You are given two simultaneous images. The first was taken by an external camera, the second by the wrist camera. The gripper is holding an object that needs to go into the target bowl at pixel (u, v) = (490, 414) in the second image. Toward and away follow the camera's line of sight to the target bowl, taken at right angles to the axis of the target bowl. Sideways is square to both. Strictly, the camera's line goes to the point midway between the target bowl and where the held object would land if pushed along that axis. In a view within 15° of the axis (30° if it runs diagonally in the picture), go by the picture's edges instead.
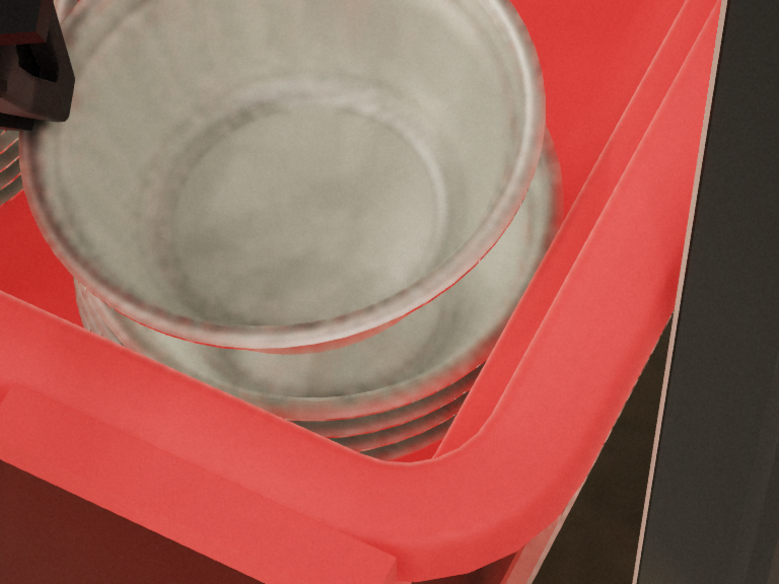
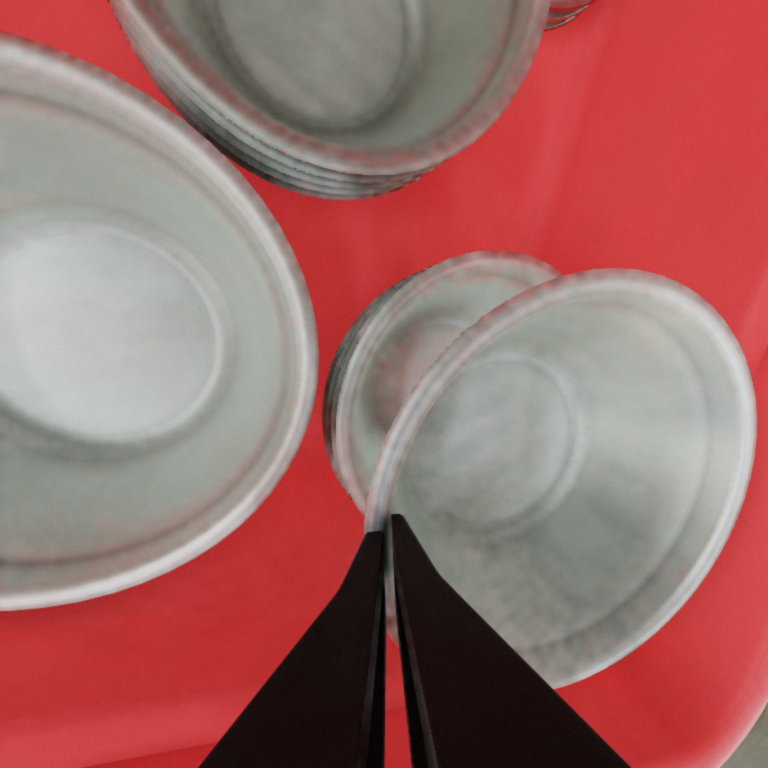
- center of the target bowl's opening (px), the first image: [316, 195]
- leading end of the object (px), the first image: [303, 219]
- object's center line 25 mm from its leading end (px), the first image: [293, 173]
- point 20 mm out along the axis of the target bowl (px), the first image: [313, 160]
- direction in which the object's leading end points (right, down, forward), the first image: [0.09, 0.51, 0.86]
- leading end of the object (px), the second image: [495, 444]
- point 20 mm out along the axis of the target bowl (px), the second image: [519, 429]
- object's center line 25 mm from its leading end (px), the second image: [529, 467]
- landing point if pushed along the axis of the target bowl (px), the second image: [487, 439]
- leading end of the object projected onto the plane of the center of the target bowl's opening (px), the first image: [304, 229]

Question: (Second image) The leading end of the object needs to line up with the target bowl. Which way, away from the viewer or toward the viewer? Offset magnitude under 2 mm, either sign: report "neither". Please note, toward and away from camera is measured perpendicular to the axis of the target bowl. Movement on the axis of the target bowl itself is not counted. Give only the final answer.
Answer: toward

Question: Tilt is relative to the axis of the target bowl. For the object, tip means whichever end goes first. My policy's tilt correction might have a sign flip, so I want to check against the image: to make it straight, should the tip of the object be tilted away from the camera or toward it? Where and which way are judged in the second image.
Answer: The tip should be tilted toward the camera.

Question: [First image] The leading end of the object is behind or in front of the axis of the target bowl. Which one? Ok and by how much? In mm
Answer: 11.5 mm in front

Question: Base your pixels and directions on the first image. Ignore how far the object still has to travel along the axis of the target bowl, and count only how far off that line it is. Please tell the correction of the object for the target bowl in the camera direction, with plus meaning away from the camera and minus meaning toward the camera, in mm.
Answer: +11.5 mm
